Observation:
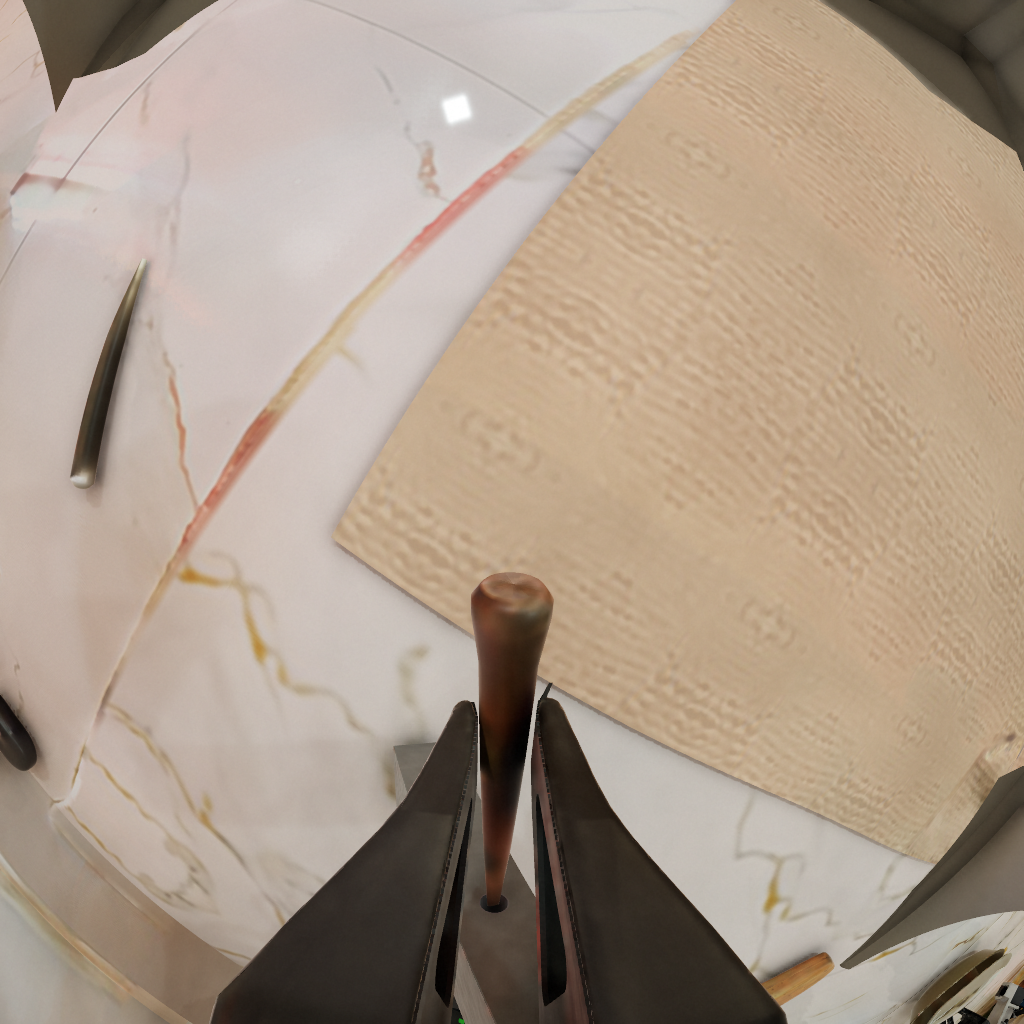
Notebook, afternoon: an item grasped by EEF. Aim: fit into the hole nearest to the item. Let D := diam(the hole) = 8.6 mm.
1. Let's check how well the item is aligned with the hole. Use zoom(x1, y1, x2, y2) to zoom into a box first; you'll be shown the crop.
zoom(440, 830, 580, 970)
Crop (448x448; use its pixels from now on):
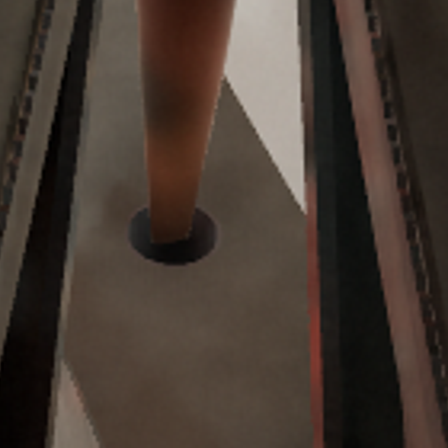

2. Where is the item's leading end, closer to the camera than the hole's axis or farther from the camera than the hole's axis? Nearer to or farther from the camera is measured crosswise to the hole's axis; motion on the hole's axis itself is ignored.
Closer

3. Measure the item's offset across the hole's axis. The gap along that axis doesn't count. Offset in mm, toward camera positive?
2.2 mm

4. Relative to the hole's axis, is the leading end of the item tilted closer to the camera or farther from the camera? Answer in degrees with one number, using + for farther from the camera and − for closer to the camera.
12

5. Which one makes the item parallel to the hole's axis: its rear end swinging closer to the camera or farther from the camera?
Farther

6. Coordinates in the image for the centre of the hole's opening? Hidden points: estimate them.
x=172, y=233

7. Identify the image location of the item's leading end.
x=170, y=240

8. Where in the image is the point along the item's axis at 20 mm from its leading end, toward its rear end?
x=177, y=141

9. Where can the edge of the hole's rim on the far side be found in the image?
x=174, y=202

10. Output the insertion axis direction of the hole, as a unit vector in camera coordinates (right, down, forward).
[-0.06, 0.99, 0.10]

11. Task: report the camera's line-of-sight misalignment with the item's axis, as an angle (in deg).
27

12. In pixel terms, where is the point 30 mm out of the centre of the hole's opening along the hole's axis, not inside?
x=186, y=25

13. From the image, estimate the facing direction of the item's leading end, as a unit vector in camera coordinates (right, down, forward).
[-0.06, 0.95, 0.30]

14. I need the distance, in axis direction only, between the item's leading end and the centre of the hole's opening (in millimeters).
1.5

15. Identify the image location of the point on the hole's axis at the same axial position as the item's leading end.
x=173, y=224

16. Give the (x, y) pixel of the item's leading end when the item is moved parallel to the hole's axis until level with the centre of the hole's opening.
x=169, y=248

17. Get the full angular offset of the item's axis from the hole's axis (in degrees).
12
